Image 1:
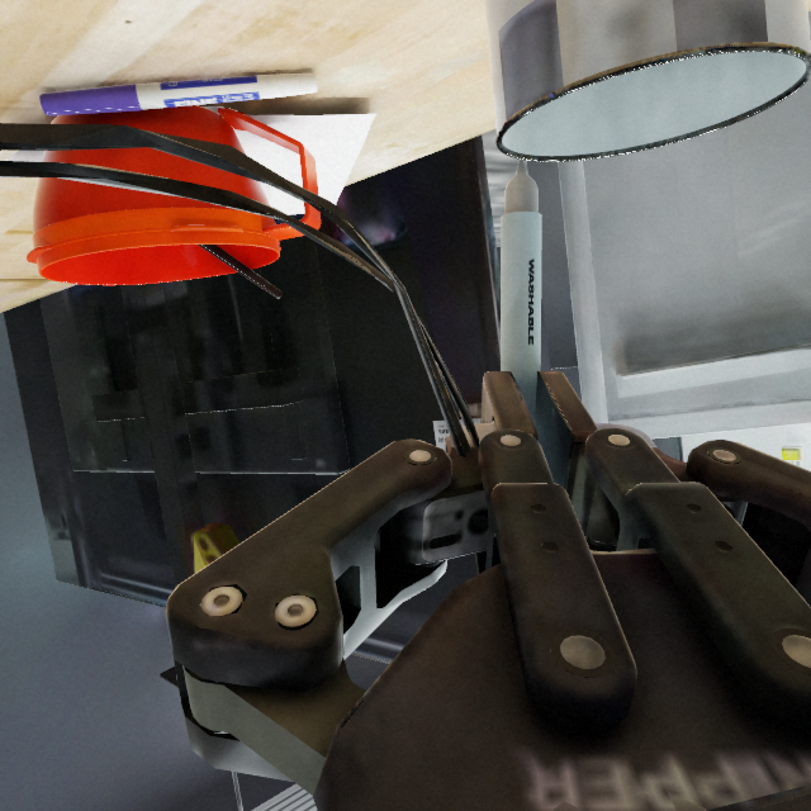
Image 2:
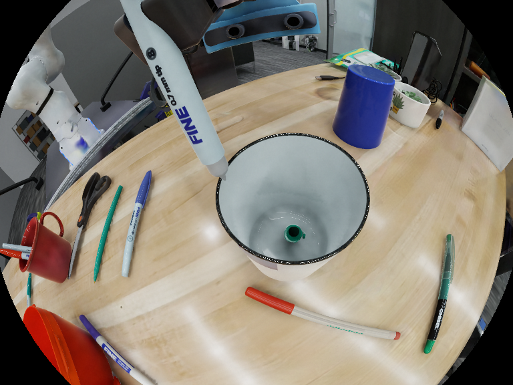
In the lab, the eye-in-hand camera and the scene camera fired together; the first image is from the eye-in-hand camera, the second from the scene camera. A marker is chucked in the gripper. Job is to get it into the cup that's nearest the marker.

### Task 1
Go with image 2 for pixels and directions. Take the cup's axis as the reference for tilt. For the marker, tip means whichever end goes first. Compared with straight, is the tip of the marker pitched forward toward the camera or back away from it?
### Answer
The tip is pitched forward toward the camera.
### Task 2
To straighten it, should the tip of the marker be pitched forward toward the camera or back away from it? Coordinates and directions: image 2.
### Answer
The tip should be pitched back away from the camera.
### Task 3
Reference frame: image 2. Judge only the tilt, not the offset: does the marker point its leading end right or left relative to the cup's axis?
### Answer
right
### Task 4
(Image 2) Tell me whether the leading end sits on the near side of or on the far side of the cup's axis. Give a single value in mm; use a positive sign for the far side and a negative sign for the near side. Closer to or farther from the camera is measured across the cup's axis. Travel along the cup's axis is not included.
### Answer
5
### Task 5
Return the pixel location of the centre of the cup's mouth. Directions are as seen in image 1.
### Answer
[641, 117]
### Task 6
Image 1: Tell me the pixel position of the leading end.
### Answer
[521, 159]
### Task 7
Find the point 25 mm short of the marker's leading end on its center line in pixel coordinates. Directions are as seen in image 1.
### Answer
[520, 255]
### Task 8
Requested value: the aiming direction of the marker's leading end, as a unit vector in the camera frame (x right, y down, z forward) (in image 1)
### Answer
[0.00, -1.00, -0.04]
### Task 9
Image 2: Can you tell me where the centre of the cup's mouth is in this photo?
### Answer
[294, 183]
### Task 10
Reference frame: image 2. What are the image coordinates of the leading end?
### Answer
[225, 180]
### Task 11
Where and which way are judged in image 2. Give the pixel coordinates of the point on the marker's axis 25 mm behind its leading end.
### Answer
[201, 135]
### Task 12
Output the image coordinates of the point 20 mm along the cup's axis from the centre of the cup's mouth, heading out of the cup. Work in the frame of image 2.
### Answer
[296, 151]
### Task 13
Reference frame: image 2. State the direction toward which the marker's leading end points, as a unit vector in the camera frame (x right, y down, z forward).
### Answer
[0.23, 0.61, 0.76]
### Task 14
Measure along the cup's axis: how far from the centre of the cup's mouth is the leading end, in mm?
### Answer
5 mm
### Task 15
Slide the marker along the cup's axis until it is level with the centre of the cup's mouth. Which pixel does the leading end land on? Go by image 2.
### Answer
[228, 186]
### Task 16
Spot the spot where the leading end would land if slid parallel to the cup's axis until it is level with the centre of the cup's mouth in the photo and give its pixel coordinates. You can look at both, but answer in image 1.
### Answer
[519, 139]
